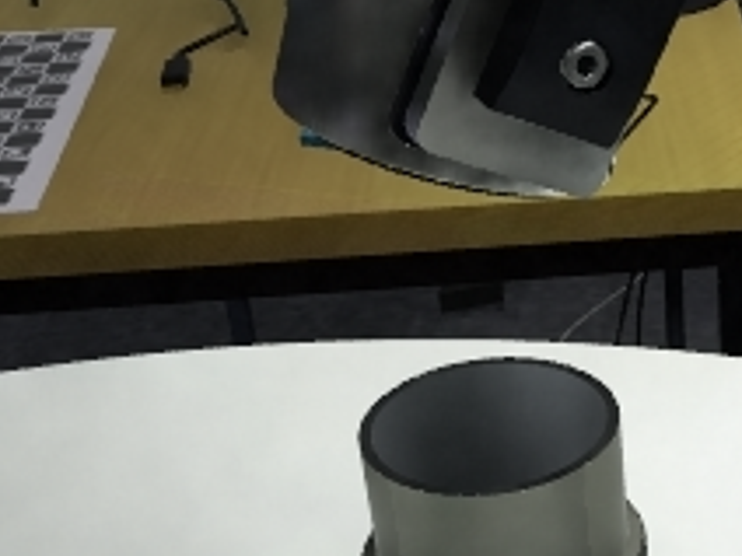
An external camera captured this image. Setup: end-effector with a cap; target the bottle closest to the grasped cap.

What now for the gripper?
Swing the cap's rear end 19° left and 6° toward the camera, pivoting on its leading end. Move the cap 1.9 mm right and 5.3 mm toward the camera. Then guide it straight on.
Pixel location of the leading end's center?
[441, 141]
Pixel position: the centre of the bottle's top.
[489, 421]
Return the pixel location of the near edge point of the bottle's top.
[498, 495]
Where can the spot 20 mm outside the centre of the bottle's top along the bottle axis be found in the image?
[473, 276]
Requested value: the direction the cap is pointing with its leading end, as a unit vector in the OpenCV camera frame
[-0.28, 0.90, 0.34]
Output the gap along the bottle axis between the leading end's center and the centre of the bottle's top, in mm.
35.1
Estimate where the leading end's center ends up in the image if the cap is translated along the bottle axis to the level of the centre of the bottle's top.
[472, 401]
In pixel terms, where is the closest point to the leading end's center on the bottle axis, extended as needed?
[460, 157]
